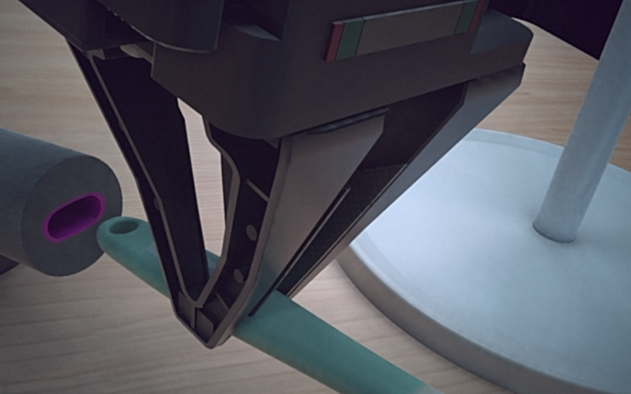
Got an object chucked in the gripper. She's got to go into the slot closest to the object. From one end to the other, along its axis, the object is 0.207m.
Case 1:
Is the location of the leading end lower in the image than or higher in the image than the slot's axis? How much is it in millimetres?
Higher, 0.8 mm
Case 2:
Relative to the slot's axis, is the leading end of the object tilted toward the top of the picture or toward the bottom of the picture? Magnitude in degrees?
Up, 6°
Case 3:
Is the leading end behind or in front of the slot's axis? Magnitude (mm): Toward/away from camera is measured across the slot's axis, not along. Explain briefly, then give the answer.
Leading end at (107, 226), slot at (75, 216)
Gap along the axis ≈ 10.5 mm
Pushed straight in, it lands at (82, 216)
Its miss has a component of 6.8 px away from the viewer
Scale that way ≈ 2.76 px/mm
Offset = 6.8 / 2.76 = 2.5 mm
=> Behind, 2.5 mm
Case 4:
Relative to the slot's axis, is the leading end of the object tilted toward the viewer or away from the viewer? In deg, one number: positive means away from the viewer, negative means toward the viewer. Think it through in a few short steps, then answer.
Leading end at (107, 226)
50 mm back along its center line: (227, 295)
If it were straight, that would be at (250, 280)
The difference has a component of 14.5 px toward the viewer
At about 2.43 px/mm, that's 14.5 / 2.43 = 6.0 mm
Its rear end leans asin(6.0 / 50) = 7° that way, so its leading end points away from the viewer
=> 7
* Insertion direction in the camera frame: [-0.82, -0.24, 0.52]
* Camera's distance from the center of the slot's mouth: 21.6 cm
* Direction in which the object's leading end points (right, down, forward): [-0.72, -0.29, 0.63]
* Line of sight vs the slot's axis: 42°
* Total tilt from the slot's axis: 9°
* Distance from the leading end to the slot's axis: 2.6 mm
